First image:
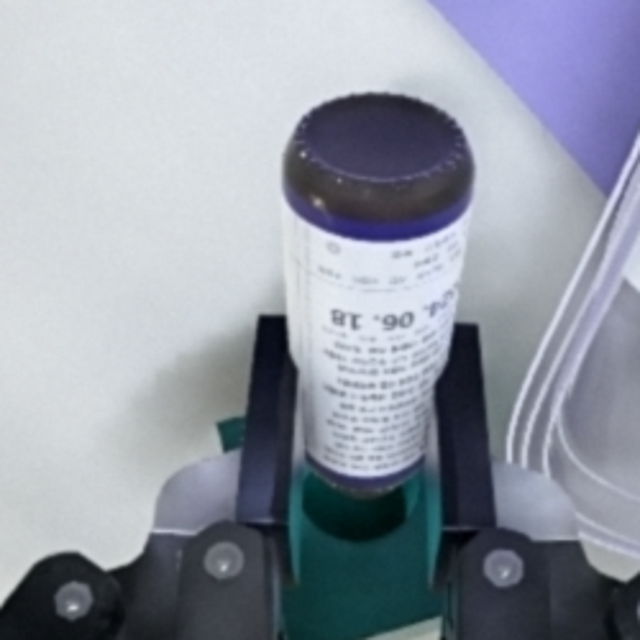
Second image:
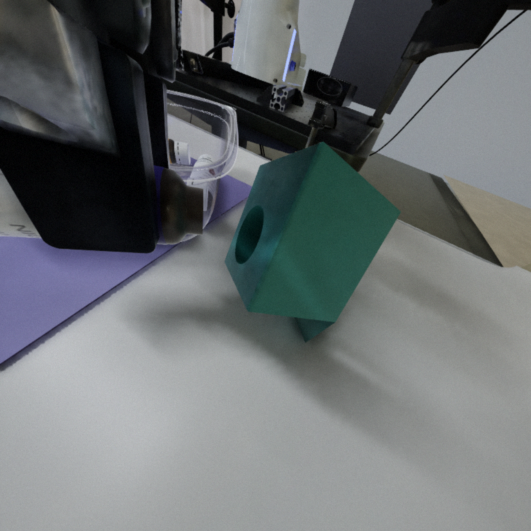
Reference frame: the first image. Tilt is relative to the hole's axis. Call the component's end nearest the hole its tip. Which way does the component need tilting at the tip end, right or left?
Left

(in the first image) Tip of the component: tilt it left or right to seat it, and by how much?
Left by 5°

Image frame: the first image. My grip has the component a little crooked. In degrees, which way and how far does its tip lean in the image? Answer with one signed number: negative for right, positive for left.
-5°

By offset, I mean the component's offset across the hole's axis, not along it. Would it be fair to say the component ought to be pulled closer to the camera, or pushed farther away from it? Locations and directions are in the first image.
pushed

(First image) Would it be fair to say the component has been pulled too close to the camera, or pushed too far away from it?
pulled

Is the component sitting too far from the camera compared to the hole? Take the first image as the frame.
No

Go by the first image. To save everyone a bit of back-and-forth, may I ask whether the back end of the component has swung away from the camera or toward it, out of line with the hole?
Away

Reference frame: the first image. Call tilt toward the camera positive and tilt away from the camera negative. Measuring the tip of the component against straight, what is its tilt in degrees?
+15°
